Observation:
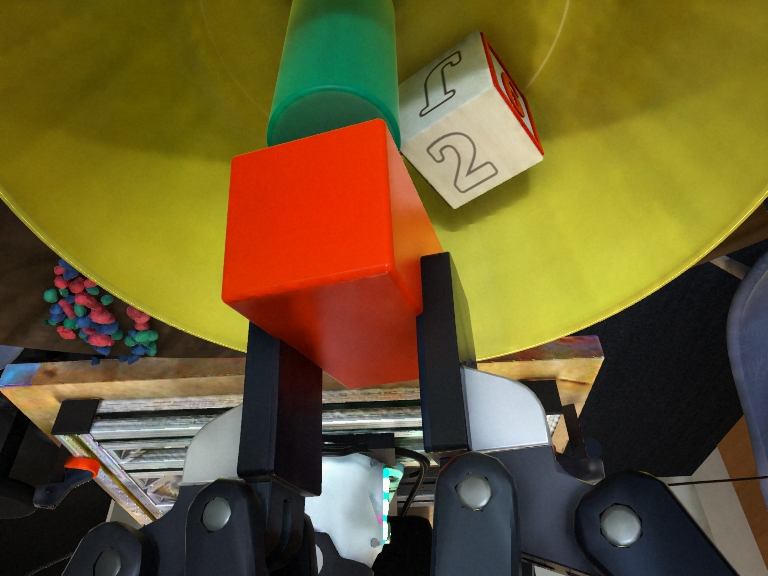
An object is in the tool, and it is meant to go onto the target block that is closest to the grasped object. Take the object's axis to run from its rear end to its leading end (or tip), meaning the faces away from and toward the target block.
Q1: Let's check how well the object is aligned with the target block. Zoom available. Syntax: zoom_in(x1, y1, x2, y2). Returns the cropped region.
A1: zoom_in(160, 50, 560, 450)
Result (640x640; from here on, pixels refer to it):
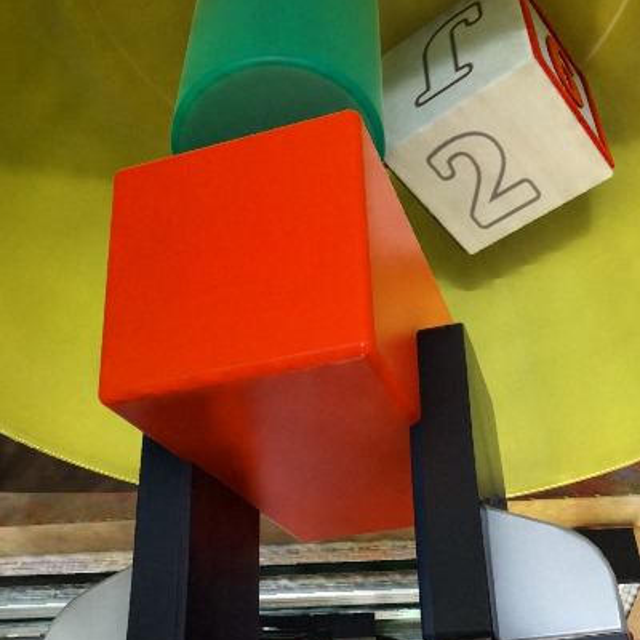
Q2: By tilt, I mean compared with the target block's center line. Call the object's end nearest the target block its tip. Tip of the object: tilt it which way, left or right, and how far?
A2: 3.3° to the right
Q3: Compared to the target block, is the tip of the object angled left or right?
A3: Left.
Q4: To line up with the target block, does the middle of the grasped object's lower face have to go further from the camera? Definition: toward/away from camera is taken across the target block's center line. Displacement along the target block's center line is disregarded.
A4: No
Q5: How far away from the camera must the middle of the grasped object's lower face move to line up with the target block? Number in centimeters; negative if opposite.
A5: -1.2
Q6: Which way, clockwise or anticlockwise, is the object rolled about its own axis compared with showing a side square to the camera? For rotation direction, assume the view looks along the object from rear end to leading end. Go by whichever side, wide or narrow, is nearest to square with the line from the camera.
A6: Anticlockwise
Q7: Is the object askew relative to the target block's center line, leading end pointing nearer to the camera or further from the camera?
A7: Nearer
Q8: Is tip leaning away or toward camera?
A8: toward
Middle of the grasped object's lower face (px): [319, 267]
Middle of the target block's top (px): [278, 156]
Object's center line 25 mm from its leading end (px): [328, 439]
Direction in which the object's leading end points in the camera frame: [-0.06, -0.91, 0.42]
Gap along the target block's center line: 0.8 cm
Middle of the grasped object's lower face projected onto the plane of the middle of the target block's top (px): [319, 225]
